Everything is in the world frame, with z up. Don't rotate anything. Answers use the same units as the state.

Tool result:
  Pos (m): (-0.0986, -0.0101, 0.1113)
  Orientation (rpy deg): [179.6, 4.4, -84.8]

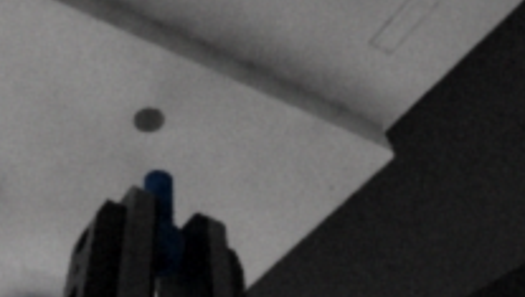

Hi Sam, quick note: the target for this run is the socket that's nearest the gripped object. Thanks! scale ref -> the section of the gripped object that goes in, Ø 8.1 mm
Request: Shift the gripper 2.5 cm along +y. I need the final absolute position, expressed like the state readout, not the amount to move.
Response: (-0.0986, 0.0149, 0.1113)
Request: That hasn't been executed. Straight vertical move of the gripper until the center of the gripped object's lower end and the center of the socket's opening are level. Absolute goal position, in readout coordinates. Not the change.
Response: (-0.0986, -0.0101, 0.0932)
